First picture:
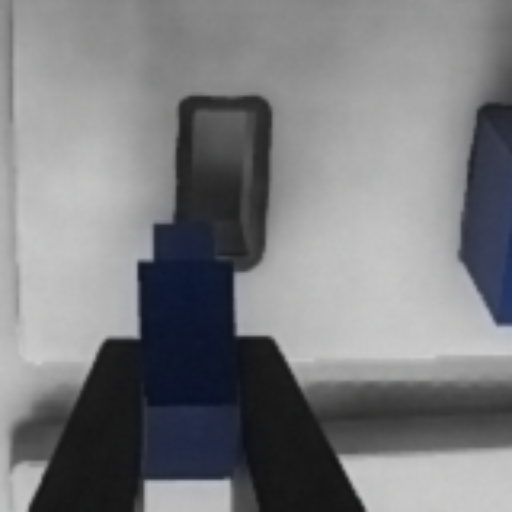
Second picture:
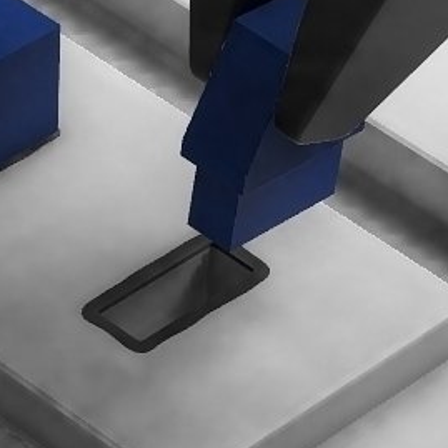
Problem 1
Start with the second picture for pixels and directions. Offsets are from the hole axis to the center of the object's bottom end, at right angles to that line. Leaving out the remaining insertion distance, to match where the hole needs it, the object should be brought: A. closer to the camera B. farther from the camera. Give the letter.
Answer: A

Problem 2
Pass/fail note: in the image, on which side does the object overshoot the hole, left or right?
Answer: Right

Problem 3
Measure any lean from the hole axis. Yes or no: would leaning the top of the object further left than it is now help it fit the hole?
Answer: yes

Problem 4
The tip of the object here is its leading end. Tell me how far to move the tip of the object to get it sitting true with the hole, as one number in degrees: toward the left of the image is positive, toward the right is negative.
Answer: -5°

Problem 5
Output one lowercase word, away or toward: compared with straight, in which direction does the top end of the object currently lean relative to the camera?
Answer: away

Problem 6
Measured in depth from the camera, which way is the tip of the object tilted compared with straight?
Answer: Toward the camera

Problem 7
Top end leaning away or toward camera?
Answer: away

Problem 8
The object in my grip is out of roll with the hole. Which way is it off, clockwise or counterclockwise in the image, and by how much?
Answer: Counterclockwise, by 2°.

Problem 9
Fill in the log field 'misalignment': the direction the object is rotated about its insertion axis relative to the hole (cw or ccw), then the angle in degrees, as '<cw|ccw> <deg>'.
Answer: ccw 2
